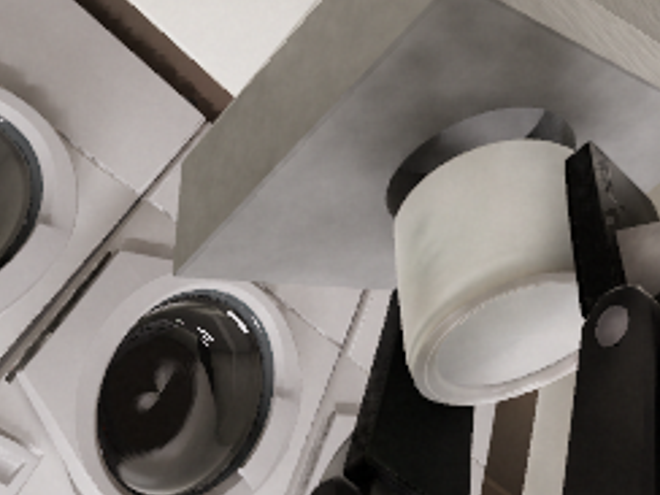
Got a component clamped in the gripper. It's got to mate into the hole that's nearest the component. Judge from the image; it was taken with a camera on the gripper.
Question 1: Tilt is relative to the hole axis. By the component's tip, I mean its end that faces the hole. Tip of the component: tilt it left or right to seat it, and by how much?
Left by 4°
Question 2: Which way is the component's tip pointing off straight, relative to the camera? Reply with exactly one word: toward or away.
away
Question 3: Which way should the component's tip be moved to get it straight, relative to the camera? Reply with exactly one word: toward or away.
toward
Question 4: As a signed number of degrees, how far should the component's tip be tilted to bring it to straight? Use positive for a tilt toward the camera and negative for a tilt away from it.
+7°
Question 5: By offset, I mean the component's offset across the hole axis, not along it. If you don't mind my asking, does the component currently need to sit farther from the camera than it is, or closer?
farther
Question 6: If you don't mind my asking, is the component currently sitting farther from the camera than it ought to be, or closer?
closer
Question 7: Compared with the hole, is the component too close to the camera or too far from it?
Too close
